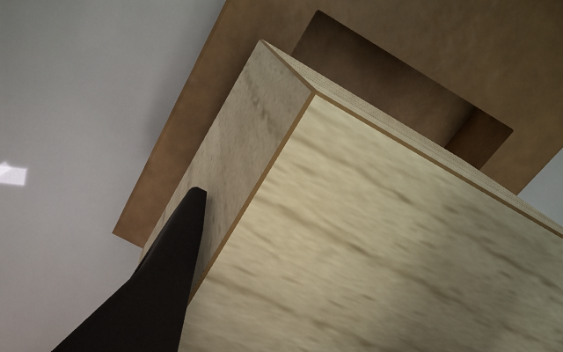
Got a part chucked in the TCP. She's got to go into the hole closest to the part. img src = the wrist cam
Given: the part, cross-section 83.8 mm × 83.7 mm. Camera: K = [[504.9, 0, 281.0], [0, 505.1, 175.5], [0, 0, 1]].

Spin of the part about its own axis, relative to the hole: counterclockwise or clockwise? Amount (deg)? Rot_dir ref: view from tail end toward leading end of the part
clockwise, 1°
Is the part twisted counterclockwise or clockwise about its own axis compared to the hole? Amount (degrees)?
clockwise, 1°
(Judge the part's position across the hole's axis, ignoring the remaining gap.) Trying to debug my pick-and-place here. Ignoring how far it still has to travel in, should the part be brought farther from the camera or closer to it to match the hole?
Closer
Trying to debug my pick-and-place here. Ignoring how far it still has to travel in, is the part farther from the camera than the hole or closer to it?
Farther
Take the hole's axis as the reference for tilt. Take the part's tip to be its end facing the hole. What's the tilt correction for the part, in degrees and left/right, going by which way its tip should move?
13° right
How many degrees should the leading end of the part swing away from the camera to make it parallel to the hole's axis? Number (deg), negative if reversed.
-7
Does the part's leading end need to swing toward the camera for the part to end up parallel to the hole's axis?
yes
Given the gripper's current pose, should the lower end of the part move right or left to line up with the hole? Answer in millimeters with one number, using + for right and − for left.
+18
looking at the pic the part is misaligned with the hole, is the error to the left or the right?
to the left
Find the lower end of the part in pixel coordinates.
x=303, y=206
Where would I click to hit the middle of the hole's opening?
x=353, y=163
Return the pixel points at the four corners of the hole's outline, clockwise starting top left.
x=317, y=8, x=514, y=130, x=380, y=281, x=210, y=192
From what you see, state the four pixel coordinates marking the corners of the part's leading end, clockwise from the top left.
x=260, y=37, x=463, y=159, x=337, y=337, x=139, y=253
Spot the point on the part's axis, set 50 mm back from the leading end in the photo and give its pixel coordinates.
x=338, y=283
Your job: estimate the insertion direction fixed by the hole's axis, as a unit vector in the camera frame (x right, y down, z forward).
[0.09, -0.46, 0.88]
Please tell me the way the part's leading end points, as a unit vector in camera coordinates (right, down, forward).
[-0.14, -0.35, 0.93]
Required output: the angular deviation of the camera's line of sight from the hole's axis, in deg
26°
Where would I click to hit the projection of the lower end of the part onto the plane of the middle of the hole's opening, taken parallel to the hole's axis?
x=307, y=167
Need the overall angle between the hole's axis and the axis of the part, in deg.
15°
